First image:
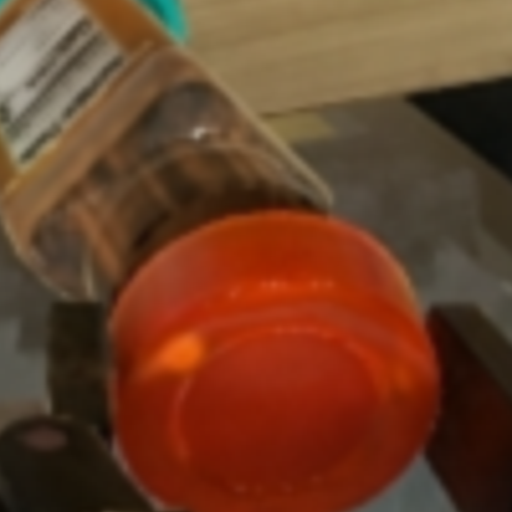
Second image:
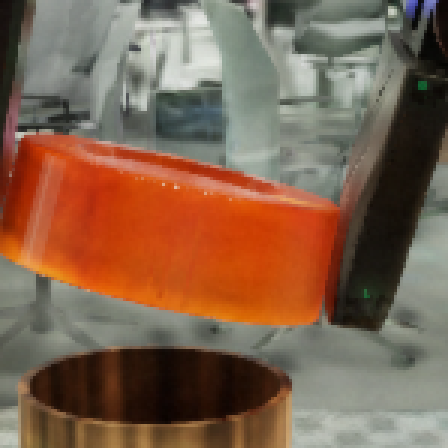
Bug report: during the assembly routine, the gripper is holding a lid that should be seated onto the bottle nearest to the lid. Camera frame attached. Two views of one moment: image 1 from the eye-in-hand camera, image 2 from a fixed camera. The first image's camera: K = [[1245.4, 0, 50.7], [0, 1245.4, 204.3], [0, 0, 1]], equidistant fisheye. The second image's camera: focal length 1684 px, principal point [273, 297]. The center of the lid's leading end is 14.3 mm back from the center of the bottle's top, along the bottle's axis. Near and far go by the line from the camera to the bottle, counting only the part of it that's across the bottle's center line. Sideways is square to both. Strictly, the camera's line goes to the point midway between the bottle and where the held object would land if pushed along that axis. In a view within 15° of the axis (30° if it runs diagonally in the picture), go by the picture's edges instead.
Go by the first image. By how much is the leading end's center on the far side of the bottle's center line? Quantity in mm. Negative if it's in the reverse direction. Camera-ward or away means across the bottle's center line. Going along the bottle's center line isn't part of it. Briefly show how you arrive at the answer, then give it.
The first image: leading end at [264, 347], bottle at [229, 295]
The second image: leading end at [157, 279], bottle at [156, 382]
Let g be the gap along the axis, d the offset away from the first image's camera, and s the offset to the right in the first image
s ≈ -0.4 mm
In the first image it looks 8.8 mm out along the axis: 0.6 g + 0.8 d = 8.8
In the second image it looks 13.8 mm out along the axis: 0.95 g + 0.25 d - 0.18 s = 13.8
Solving: g = 14.4 mm, d = 0.2 mm
=> 0.2
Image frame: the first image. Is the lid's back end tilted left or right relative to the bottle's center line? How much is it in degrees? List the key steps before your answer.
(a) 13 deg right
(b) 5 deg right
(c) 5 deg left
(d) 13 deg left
Leading end at [264, 347]
10 mm back along its center line: [274, 393]
If it were straight, that would be at [291, 386]
The difference has a component of 17.6 px left
At about 7.55 px/mm, that's 17.6 / 7.55 = 2.3 mm
Its back end leans asin(2.3 / 10) = 13° that way, so its leading end points right
=> d
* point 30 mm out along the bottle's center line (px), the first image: [310, 407]
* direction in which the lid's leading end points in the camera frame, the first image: [0.00, -0.51, 0.86]
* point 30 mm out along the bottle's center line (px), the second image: [155, 165]
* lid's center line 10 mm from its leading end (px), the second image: [173, 207]
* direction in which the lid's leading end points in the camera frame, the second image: [-0.23, 0.96, 0.15]
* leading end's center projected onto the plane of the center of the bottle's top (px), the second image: [158, 381]
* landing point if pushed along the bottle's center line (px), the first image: [228, 298]
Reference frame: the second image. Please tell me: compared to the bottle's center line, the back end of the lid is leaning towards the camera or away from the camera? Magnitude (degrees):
5 deg away
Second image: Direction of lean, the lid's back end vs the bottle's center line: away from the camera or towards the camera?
away
